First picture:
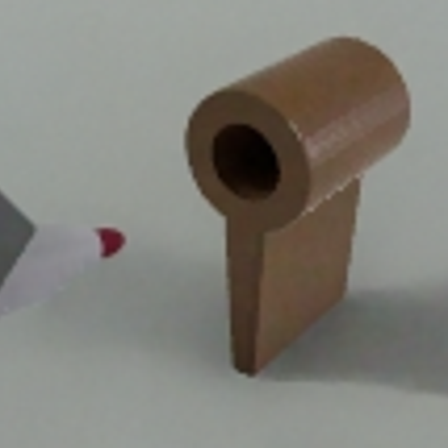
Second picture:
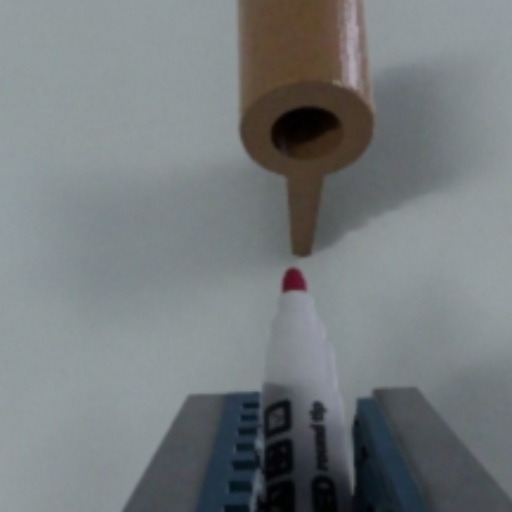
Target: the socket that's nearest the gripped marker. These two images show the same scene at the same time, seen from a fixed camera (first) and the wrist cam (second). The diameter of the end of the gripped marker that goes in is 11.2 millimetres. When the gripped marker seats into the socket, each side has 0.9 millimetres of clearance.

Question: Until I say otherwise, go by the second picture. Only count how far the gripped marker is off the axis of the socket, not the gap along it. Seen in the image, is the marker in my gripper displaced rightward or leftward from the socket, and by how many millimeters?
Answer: Leftward, 3.6 mm
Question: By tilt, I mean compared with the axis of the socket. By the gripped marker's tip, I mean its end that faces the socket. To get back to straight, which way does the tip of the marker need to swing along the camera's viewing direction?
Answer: Toward the camera
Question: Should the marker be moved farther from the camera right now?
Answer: No
